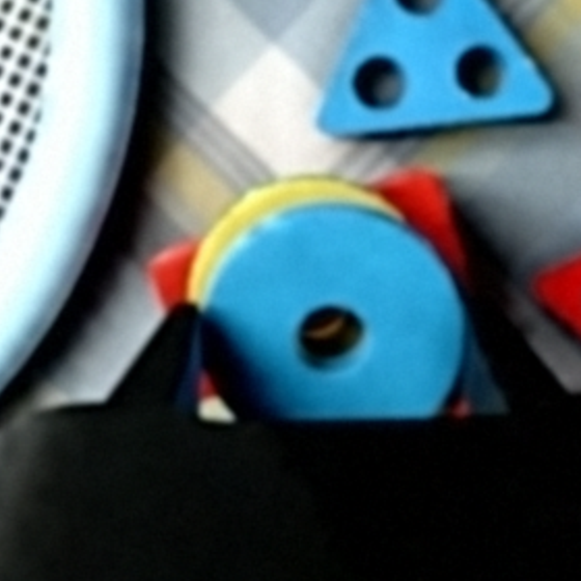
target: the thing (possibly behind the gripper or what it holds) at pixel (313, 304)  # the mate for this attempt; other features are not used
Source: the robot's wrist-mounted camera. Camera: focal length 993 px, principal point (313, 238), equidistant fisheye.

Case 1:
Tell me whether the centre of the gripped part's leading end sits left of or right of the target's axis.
Right
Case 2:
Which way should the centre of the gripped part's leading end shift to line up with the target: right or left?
Left
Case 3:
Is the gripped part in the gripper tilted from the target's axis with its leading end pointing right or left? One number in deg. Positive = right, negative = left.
0
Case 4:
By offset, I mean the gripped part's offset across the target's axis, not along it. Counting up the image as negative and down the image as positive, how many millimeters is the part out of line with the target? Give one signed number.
+2.5 mm
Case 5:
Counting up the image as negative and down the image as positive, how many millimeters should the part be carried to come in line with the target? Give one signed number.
-2.5 mm
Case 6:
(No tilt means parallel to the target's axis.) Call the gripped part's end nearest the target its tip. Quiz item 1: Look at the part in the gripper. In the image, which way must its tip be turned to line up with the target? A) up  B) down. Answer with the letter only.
B
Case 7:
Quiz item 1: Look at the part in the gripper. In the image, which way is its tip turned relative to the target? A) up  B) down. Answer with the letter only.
A
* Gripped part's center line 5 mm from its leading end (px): (332, 334)
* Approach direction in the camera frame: [-0.01, -0.10, 0.99]
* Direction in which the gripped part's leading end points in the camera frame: [-0.01, -0.26, 0.97]
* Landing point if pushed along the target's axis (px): (330, 318)
